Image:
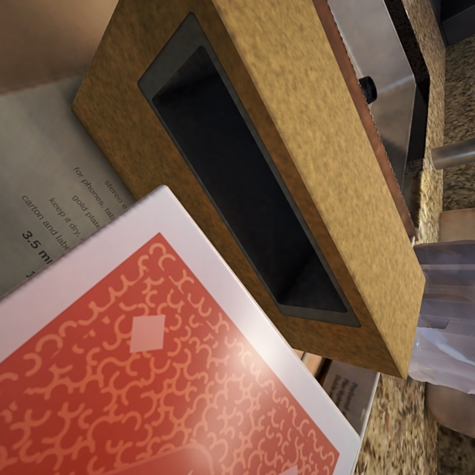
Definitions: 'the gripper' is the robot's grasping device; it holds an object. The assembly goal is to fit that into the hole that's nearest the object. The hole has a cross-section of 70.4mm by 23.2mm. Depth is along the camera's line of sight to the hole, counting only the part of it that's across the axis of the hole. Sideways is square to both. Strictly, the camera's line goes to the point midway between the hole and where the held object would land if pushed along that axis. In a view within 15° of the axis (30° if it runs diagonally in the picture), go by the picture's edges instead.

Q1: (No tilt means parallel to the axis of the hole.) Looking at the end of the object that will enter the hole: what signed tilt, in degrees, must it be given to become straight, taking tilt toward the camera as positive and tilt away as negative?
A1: -4°
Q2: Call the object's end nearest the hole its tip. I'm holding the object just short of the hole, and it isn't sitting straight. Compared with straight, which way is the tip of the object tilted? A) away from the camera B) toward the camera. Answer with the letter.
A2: B
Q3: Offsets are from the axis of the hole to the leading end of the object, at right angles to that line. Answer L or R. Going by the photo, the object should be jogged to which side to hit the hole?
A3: L
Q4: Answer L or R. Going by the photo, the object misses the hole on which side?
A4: R
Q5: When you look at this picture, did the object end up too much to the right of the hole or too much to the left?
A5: right
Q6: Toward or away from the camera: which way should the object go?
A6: Toward the camera
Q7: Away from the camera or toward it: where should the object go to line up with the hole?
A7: Toward it
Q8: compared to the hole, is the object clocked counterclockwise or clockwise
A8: counterclockwise
